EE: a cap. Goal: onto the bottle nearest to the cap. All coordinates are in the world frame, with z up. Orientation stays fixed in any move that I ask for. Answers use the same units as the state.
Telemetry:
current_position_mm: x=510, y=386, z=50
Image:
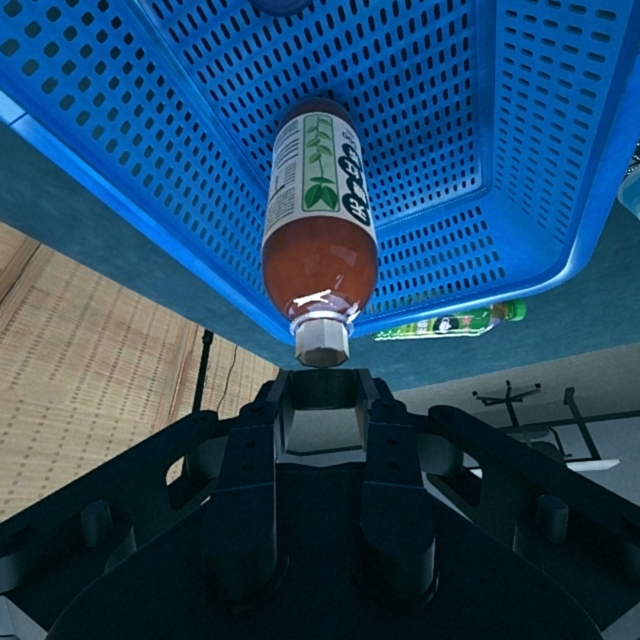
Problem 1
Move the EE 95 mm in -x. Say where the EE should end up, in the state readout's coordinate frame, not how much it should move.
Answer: x=415, y=386, z=50
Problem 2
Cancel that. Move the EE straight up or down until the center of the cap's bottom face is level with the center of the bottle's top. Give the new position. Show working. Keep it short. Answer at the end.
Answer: Now at x=510, y=386, z=50
Move by x=0, y=0, z=-5
x: 510 + 0 = 510
y: 386 + 0 = 386
z: 50 - 5 = 45
Answer: x=510, y=386, z=45
